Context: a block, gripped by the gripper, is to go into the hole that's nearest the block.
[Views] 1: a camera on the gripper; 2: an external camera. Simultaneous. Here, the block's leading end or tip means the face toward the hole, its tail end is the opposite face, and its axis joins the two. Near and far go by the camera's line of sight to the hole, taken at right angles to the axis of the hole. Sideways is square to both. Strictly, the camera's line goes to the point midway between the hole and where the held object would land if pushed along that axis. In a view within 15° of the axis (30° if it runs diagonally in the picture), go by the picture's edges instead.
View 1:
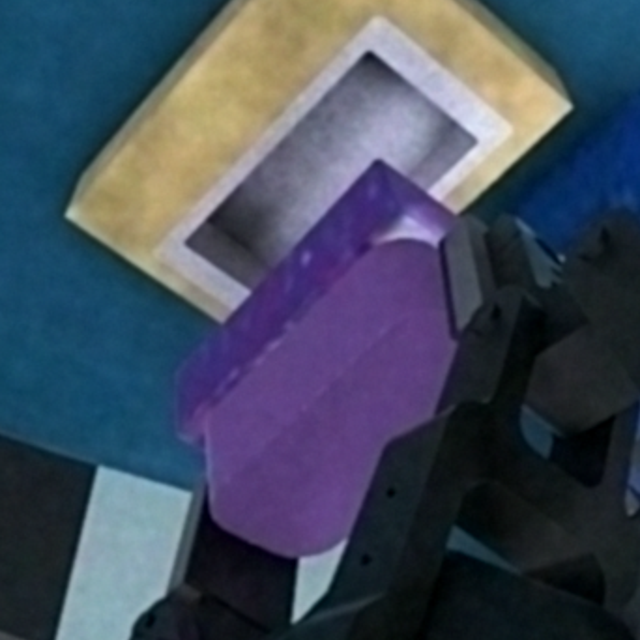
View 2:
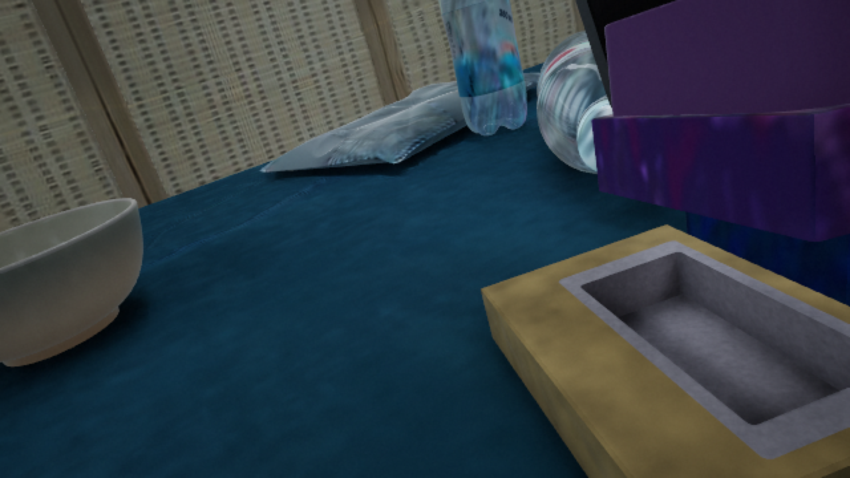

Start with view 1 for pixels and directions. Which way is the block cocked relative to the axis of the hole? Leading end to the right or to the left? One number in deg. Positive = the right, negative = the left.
-8.1
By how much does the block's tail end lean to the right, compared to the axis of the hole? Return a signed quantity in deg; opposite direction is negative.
8.1
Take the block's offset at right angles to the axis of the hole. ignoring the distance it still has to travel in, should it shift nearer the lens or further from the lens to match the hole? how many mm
nearer the lens, 8.4 mm
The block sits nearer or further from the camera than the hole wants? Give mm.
Further, 8.4 mm.
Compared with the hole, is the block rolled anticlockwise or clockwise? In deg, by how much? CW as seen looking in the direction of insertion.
Anticlockwise, 0.3°
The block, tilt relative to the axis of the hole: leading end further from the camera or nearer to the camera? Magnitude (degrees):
Further, 1.3°
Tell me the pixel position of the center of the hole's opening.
(326, 194)
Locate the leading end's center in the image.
(331, 310)
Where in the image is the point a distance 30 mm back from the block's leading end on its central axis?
(354, 411)
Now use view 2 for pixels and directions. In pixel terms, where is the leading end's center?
(743, 192)
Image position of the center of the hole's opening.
(705, 316)
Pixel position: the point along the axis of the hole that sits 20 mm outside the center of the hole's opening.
(700, 241)
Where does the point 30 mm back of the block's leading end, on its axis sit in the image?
(737, 41)
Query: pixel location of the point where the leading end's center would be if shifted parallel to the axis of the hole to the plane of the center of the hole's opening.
(747, 319)
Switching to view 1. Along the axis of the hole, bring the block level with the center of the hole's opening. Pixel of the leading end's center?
(331, 226)
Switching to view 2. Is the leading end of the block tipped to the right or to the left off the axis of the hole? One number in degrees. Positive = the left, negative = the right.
0.2
